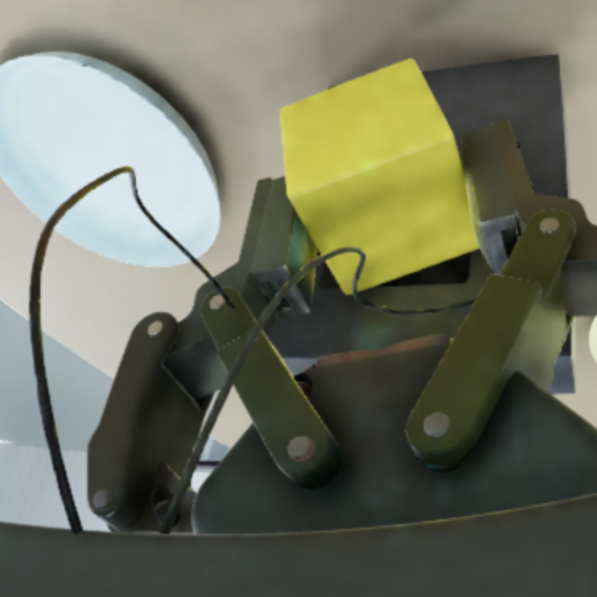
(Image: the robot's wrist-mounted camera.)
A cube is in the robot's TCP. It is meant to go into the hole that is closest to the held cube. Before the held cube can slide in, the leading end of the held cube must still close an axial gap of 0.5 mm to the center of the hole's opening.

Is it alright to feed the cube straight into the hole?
Not yet. Turn the cube 22° clockwise, as seen from its rear end. Then slide it straight in.

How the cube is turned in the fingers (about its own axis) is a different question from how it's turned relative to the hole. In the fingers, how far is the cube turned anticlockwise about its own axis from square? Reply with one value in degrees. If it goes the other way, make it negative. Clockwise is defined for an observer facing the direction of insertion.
10
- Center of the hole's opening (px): [401, 226]
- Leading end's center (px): [400, 225]
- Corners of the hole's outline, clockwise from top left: [349, 182], [479, 169], [468, 283], [317, 289]
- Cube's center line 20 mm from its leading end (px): [383, 185]
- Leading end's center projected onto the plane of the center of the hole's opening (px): [400, 226]
